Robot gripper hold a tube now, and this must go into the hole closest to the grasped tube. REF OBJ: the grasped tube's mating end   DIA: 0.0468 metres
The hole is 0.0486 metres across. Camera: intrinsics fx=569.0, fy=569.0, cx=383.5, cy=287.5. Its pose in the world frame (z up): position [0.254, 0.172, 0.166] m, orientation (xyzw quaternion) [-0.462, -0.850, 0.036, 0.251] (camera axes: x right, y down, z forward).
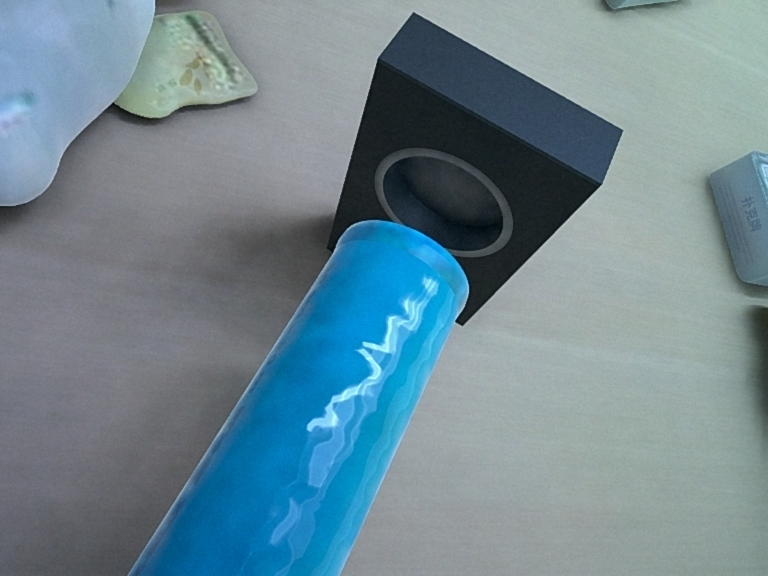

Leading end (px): [404, 267]
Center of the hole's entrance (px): [440, 207]
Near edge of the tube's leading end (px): [425, 230]
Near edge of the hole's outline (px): [463, 168]
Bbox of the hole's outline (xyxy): [382, 156, 502, 251]
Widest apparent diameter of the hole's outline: 130 px
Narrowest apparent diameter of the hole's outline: 80 px
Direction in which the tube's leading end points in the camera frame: [0.42, -0.76, 0.50]
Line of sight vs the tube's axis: 57.4 deg
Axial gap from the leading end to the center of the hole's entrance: 34.6 mm
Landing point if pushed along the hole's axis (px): [445, 195]
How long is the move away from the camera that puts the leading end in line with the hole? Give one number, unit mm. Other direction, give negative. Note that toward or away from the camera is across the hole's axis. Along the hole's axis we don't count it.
+7.3
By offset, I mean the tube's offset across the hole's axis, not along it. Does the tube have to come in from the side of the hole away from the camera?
No
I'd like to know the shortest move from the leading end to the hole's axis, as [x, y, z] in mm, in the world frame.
[0.0, 2.1, -7.1]
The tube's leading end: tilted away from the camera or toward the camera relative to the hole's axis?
Away
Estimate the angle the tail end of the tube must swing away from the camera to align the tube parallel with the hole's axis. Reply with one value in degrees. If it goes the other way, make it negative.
+2.4
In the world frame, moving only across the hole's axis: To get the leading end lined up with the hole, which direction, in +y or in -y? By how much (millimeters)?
+y, 2.1 mm
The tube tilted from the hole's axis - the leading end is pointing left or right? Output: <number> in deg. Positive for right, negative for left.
-1.1
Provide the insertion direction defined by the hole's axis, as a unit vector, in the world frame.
[-1.00, 0.00, 0.00]
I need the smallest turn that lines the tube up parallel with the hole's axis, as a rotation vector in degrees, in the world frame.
[0, 3, -1]
